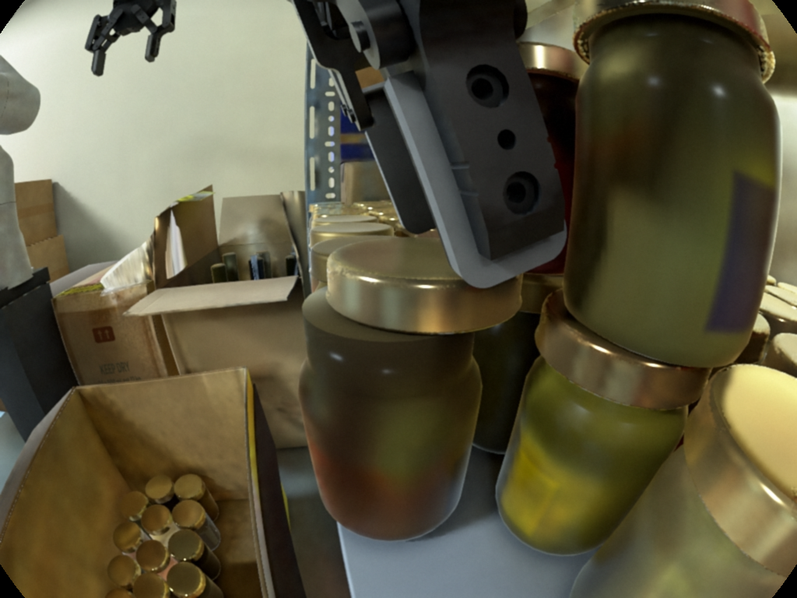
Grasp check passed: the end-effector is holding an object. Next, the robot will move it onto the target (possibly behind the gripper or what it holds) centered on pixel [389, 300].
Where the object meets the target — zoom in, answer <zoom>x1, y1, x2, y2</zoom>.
<zoom>210, 80, 630, 500</zoom>
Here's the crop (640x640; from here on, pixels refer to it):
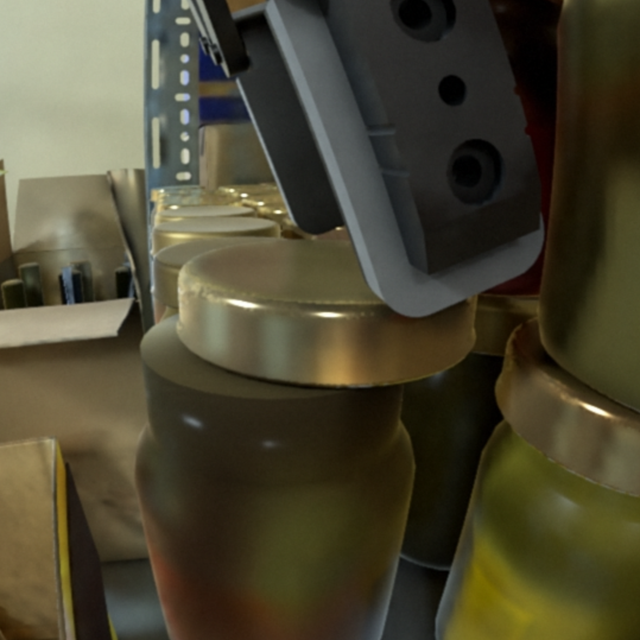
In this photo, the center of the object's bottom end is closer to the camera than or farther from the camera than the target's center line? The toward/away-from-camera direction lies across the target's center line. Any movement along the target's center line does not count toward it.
Farther
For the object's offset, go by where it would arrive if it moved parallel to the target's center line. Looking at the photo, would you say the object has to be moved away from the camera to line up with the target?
No
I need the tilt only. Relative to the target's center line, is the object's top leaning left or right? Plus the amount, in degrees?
Left, 0.1°
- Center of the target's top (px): (273, 336)
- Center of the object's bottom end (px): (326, 322)
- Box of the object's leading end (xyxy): [176, 285, 474, 388]
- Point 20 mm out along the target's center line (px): (274, 212)
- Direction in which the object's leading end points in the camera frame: [-0.01, 0.94, 0.35]
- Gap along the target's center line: 0.4 mm
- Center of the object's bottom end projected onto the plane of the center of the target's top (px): (326, 325)
